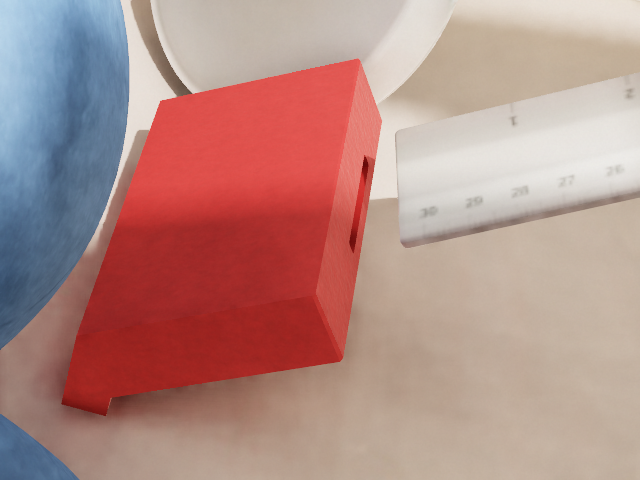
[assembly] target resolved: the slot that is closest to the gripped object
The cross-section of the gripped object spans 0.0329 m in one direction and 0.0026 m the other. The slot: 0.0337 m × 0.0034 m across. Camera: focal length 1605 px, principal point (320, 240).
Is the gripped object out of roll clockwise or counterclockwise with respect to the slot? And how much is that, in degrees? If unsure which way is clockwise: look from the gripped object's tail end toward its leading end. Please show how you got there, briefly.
Across its leading end, its midline runs from (394, 133) to (400, 247)
Matched to the slot, that would run from (399, 145) to (395, 235)
So it's rolled about 14° counterclockwise
Answer: 14° counterclockwise

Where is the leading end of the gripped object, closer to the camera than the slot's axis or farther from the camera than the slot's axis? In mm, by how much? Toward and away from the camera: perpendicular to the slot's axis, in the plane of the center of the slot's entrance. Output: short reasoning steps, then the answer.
Leading end at (397, 188), slot at (359, 202)
Gap along the axis ≈ 12.5 mm
Pushed straight in, it lands at (343, 199)
Its miss has a component of 14.7 px closer to the camera
Scale that way ≈ 1.19 px/mm
Offset = 14.7 / 1.19 = 12.4 mm
Answer: 12.4 mm closer

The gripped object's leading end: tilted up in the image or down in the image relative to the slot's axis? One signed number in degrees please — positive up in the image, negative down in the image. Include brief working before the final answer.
Leading end at (397, 188)
50 mm back along its center line: (624, 136)
If it were straight, that would be at (625, 146)
The difference has a component of 9.4 px up in the image
At about 4.76 px/mm, that's 9.4 / 4.76 = 2.0 mm
Its tail end leans asin(2.0 / 50) = 2° that way, so its leading end points down in the image
Answer: -2

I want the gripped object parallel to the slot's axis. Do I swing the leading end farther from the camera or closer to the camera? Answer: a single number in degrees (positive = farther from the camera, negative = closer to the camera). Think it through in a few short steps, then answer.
Leading end at (397, 188)
50 mm back along its center line: (624, 136)
If it were straight, that would be at (625, 146)
The difference has a component of 1.1 px farther from the camera
At about 0.48 px/mm, that's 1.1 / 0.48 = 2.3 mm
Its tail end leans asin(2.3 / 50) = 3° that way, so its leading end points closer to the camera
Answer: 3

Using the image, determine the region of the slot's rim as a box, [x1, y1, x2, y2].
[348, 153, 368, 255]
